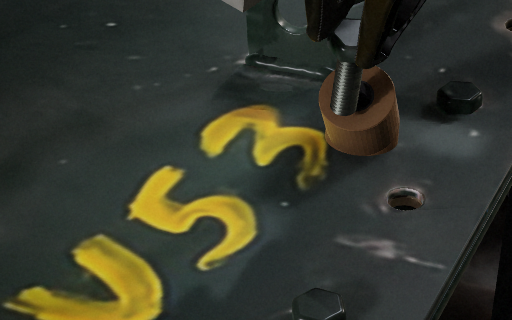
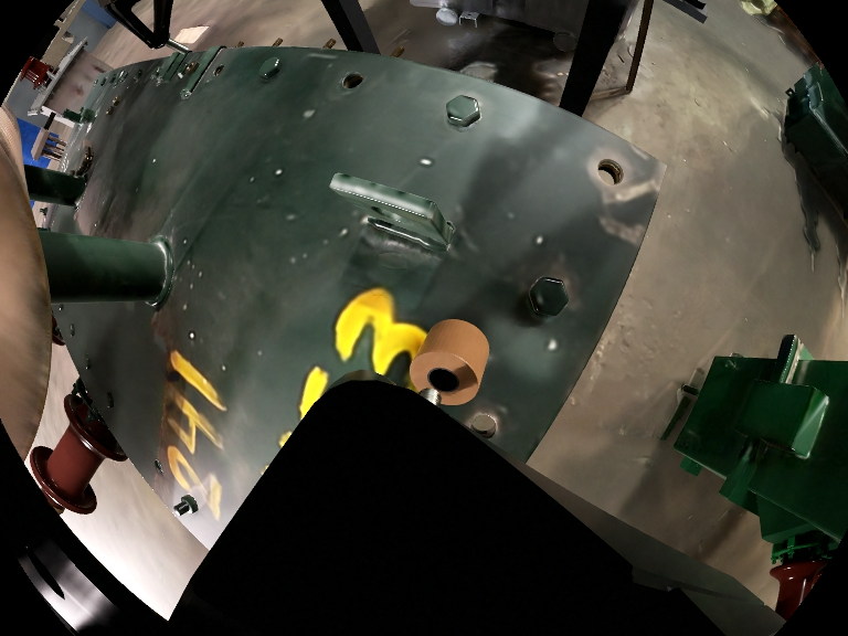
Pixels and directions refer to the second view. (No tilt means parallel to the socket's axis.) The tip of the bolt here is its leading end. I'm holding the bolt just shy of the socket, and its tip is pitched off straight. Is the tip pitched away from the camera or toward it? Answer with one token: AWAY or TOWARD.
AWAY
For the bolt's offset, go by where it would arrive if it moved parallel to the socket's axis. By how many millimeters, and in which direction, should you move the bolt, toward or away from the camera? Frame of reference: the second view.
7.6 mm toward the camera
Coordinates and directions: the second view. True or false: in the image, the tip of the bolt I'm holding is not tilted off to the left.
False
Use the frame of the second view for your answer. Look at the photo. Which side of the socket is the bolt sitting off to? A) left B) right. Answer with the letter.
A
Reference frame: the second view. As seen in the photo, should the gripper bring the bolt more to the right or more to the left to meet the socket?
It should bring it more to the right.
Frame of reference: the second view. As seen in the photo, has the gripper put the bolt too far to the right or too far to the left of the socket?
It has put it too far to the left.
